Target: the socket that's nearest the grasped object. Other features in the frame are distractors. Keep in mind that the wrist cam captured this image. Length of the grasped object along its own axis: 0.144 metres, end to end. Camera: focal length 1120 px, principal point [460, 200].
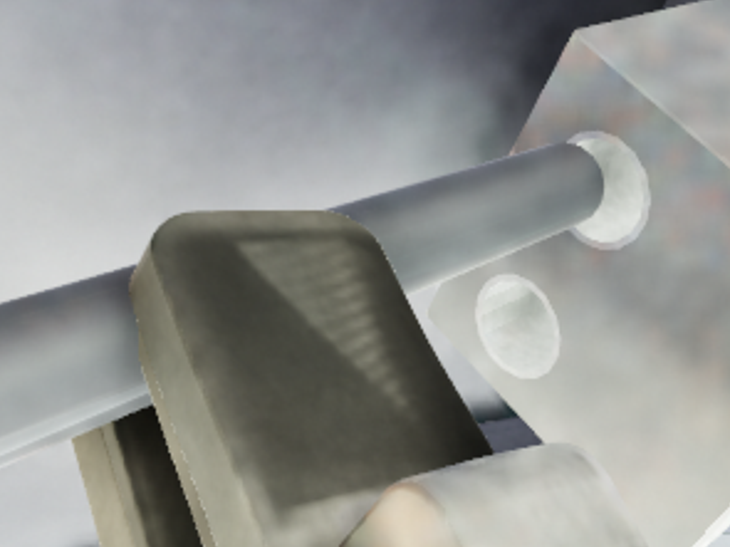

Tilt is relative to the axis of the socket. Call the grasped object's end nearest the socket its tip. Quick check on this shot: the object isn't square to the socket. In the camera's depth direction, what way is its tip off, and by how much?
Away from the camera, 8°
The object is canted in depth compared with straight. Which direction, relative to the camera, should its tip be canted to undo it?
Toward the camera
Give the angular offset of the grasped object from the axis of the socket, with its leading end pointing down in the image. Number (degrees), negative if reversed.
1
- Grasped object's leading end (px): [573, 182]
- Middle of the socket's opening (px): [598, 190]
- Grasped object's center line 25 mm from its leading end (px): [468, 220]
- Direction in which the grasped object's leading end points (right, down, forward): [0.56, -0.19, 0.80]
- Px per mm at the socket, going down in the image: 7.4
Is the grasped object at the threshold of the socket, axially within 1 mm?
No
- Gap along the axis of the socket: 5.0 mm
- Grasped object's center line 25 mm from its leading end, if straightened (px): [447, 231]
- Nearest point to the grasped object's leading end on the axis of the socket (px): [577, 199]
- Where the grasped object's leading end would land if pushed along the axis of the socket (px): [595, 173]
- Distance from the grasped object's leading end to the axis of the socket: 2.4 mm
